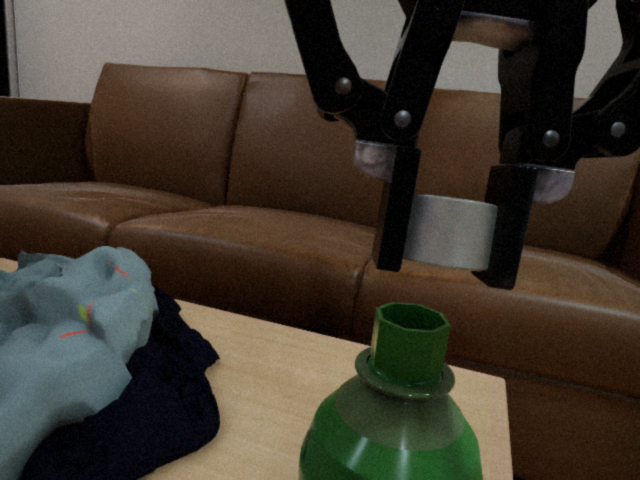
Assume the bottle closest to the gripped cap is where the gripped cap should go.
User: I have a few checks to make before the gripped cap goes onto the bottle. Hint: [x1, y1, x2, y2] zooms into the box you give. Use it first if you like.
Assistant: [340, 160, 570, 390]
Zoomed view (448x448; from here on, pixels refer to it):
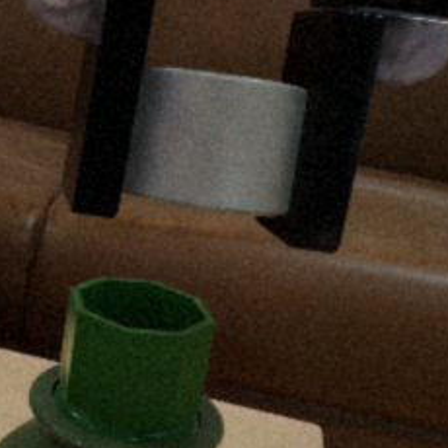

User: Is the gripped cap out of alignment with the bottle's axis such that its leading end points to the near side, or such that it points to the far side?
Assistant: near side

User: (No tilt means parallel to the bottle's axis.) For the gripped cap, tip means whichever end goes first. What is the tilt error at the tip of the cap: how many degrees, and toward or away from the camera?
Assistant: 10.7° toward the camera

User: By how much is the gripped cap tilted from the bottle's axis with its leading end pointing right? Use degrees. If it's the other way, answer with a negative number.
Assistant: -0.1

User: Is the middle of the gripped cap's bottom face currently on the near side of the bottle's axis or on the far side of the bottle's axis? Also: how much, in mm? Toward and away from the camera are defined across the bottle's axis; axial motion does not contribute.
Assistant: 3.2 mm to the far side

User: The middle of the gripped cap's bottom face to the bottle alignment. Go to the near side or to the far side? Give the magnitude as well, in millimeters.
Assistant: 3.2 mm to the near side

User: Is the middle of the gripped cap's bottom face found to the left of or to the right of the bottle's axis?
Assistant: right

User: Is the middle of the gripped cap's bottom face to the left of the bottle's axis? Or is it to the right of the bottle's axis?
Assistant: right

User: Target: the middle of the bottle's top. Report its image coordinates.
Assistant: (140, 304)

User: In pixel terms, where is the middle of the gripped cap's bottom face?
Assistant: (193, 200)

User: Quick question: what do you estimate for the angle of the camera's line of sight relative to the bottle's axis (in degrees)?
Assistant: 68.0

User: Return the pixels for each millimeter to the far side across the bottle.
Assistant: 2.2

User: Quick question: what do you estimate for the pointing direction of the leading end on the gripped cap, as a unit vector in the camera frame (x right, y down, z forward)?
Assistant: [-0.14, 0.99, 0.07]

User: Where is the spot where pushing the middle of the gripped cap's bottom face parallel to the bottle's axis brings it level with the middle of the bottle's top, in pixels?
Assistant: (176, 303)

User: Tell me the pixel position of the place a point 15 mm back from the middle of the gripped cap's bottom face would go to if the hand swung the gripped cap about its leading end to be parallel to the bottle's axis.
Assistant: (207, 112)
